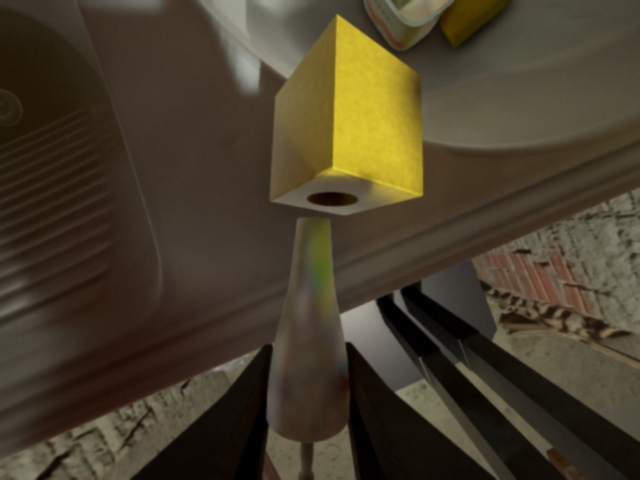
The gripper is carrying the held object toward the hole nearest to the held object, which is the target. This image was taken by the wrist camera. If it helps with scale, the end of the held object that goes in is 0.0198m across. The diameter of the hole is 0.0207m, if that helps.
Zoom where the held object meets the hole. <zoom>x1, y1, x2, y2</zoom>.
<zoom>120, 100, 460, 440</zoom>
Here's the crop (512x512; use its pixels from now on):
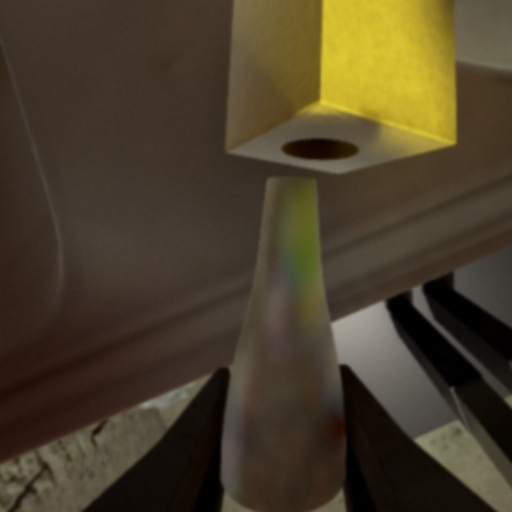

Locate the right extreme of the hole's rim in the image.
[359, 151]

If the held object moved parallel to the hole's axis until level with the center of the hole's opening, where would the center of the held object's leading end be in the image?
[293, 141]

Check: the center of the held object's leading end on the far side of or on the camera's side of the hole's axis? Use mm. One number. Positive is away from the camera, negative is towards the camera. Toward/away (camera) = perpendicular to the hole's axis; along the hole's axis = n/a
-7.7

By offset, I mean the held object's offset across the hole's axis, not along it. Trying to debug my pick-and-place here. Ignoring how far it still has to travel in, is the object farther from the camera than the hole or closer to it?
Closer

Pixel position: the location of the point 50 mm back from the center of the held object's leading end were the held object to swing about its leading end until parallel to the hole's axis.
[284, 395]

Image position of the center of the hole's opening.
[320, 150]

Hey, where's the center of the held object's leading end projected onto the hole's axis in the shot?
[319, 186]

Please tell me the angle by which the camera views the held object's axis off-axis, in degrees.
84°

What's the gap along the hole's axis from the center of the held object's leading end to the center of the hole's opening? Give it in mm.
9.6 mm

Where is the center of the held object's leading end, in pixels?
[291, 179]

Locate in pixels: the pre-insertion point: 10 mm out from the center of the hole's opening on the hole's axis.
[319, 187]

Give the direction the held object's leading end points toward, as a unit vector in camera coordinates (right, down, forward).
[0.03, -1.00, 0.03]

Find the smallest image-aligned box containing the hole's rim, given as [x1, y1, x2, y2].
[281, 138, 359, 160]

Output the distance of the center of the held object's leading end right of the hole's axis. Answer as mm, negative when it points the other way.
-7.0

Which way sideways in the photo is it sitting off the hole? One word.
left

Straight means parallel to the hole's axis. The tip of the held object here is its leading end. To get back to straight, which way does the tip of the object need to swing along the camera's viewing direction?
Away from the camera

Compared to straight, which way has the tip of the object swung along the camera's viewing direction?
Toward the camera
